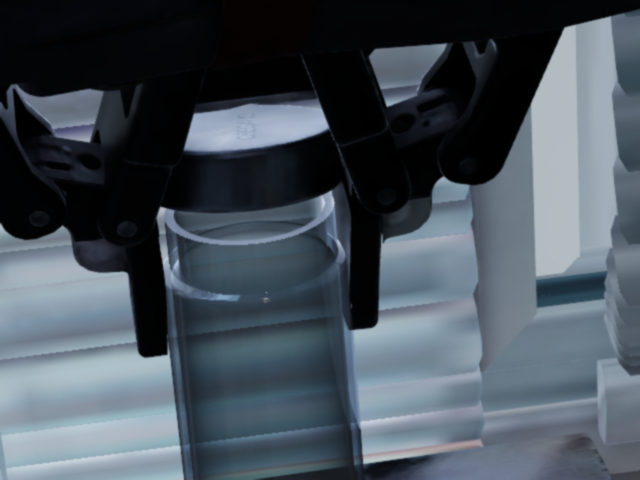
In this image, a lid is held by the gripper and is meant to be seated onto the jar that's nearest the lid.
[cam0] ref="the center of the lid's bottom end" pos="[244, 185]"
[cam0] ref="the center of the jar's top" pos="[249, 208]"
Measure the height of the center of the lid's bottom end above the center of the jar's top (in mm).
4.0 mm
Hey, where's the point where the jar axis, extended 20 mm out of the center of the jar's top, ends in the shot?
[241, 125]
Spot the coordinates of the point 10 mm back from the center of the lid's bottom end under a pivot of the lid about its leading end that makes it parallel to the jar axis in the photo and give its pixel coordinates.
[240, 145]
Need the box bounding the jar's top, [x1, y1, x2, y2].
[164, 173, 333, 244]
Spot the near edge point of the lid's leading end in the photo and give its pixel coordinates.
[246, 212]
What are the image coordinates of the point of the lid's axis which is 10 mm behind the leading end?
[240, 142]
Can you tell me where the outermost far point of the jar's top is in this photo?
[246, 174]
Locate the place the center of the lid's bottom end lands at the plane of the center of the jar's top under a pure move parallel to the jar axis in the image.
[245, 202]
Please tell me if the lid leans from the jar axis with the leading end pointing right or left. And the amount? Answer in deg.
0 degrees
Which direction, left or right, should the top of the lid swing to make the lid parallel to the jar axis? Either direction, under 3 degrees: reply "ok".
ok
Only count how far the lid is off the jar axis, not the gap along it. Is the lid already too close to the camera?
No
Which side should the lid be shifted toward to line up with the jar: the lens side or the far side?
the lens side
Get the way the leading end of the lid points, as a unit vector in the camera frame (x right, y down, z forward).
[0.08, 0.96, 0.28]
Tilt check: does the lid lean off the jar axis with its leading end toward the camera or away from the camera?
toward
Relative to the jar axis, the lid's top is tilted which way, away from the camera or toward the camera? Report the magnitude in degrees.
away, 9 degrees
